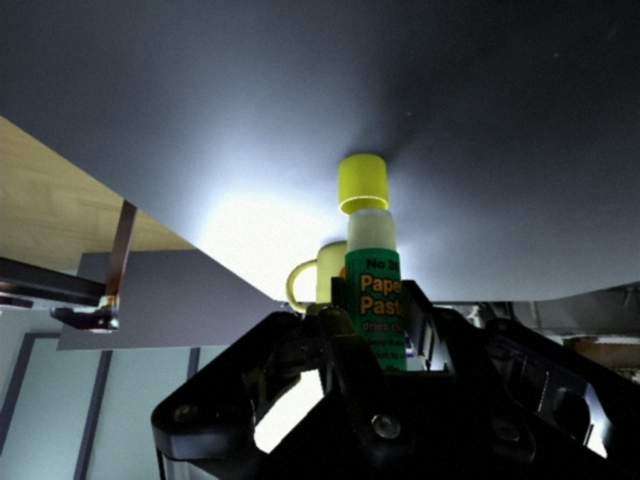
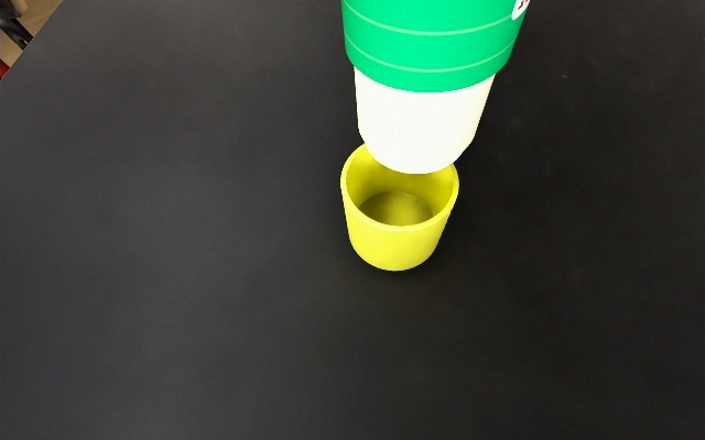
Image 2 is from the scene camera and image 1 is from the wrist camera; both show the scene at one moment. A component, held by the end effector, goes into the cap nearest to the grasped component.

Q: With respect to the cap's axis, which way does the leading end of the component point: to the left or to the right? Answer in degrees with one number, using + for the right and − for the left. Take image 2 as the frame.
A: 1
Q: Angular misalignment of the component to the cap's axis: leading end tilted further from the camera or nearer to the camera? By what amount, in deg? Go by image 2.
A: 2 deg nearer
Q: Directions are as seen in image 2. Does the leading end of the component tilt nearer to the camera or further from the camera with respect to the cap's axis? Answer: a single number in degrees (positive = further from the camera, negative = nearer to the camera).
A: -2
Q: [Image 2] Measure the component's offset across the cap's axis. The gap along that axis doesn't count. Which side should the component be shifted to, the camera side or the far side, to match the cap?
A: The camera side, 7 mm.
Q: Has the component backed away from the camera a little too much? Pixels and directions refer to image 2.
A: Yes
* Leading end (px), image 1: x=370, y=216
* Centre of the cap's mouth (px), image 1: x=363, y=207
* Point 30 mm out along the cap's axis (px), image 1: x=365, y=254
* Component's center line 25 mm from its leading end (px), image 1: x=371, y=257
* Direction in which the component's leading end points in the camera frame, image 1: [0.03, -0.93, 0.36]
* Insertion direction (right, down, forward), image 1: [0.01, -0.95, 0.32]
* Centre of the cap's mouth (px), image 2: x=399, y=178
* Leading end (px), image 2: x=414, y=135
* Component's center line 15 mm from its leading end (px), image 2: x=420, y=83
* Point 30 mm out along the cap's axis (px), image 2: x=410, y=83
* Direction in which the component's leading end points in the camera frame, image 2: [0.07, 0.50, 0.86]
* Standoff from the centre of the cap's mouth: 9 mm
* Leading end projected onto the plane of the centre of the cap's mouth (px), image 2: x=410, y=158
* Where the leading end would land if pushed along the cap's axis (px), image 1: x=369, y=202
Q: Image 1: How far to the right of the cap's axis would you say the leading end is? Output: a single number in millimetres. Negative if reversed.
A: 4
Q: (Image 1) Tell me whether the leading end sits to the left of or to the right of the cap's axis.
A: Right
